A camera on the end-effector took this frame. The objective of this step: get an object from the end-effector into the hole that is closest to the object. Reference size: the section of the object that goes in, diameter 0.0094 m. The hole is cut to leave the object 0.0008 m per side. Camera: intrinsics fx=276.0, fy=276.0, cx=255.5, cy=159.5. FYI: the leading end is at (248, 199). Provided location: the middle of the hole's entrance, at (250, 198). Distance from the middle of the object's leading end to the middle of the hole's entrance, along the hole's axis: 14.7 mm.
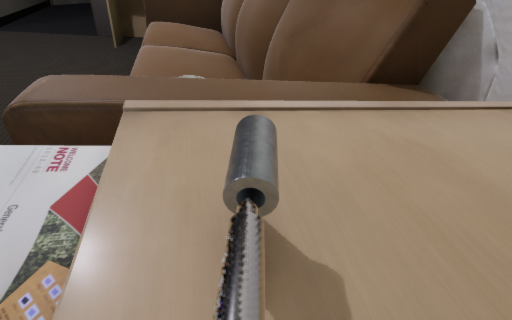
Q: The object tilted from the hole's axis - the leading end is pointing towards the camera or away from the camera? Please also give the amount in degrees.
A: away, 9°
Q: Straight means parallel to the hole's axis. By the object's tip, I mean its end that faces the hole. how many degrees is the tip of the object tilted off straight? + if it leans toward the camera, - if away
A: -9°
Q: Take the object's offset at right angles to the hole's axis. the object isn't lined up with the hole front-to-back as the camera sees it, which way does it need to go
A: back, away from the camera
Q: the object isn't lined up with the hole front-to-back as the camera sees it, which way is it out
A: forward, toward the camera
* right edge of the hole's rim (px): (265, 200)
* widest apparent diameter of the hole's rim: 30 px
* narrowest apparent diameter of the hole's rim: 21 px
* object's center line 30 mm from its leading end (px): (241, 285)
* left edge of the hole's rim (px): (236, 197)
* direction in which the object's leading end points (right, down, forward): [0.02, -0.45, 0.89]
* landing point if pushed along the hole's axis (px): (250, 169)
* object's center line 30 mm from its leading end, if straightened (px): (238, 299)
